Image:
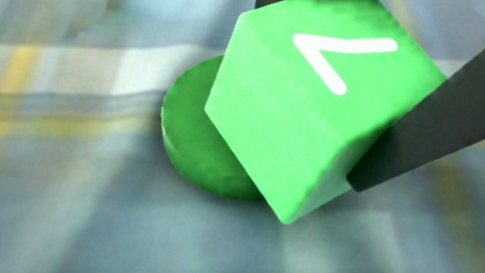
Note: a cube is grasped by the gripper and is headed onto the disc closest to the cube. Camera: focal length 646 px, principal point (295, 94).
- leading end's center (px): (297, 139)
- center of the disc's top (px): (254, 109)
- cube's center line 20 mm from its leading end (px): (331, 83)
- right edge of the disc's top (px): (345, 118)
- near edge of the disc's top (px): (244, 180)
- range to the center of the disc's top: 15.6 cm
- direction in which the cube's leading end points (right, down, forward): [-0.32, 0.58, 0.75]
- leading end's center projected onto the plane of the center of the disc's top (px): (293, 167)
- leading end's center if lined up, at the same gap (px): (256, 81)
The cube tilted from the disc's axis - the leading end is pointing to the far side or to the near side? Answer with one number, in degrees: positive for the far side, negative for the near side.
9
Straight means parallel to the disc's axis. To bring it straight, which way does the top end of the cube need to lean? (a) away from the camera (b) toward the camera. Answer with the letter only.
a
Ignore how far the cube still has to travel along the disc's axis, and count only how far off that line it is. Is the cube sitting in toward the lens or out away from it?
in
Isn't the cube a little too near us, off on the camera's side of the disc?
Yes
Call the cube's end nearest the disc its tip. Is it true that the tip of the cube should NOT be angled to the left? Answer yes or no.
yes
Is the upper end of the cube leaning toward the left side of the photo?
No
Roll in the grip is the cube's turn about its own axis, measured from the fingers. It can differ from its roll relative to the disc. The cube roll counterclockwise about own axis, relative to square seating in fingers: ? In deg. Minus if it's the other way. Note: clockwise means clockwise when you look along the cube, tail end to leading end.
1
